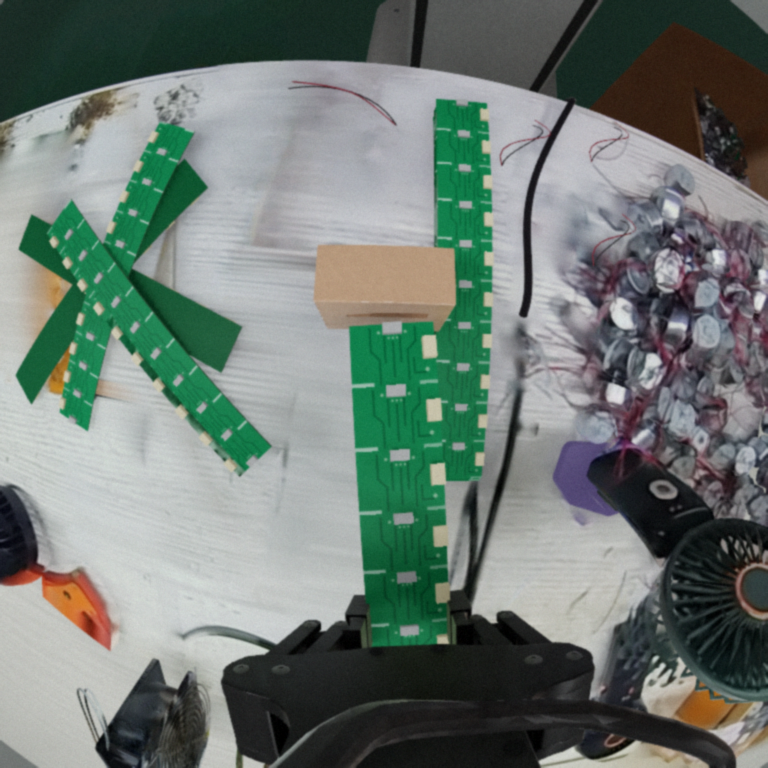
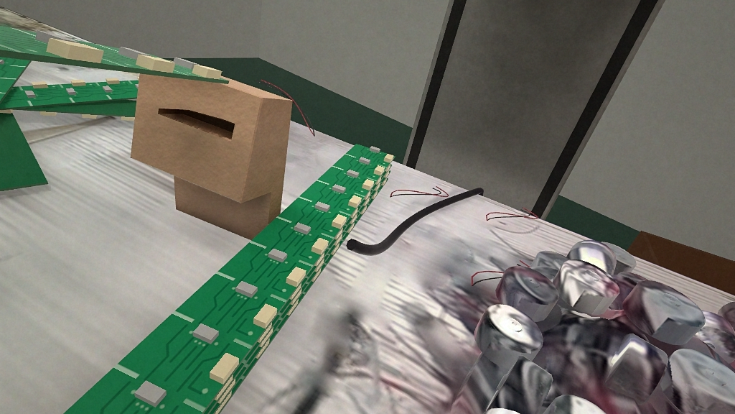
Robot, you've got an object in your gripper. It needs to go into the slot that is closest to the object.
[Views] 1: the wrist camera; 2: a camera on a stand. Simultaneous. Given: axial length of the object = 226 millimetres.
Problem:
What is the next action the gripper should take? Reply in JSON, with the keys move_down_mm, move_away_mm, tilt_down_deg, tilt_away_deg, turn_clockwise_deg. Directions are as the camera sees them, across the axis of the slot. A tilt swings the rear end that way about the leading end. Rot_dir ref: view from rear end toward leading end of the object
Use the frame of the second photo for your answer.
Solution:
{"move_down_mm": 18.2, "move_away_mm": 5.5, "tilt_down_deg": -1, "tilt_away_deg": 5, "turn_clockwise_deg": 0}
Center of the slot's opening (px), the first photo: (386, 314)
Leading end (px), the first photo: (391, 323)
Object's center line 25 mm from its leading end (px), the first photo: (395, 391)
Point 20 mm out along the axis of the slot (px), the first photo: (385, 362)
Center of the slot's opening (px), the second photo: (195, 118)
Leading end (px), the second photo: (189, 66)
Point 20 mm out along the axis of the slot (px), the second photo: (153, 118)
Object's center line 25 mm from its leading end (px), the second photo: (133, 56)
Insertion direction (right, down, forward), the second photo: [0.26, -0.22, 0.94]
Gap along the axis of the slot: 8.6 mm
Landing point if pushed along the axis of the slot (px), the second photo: (206, 69)
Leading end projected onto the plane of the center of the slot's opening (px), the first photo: (391, 300)
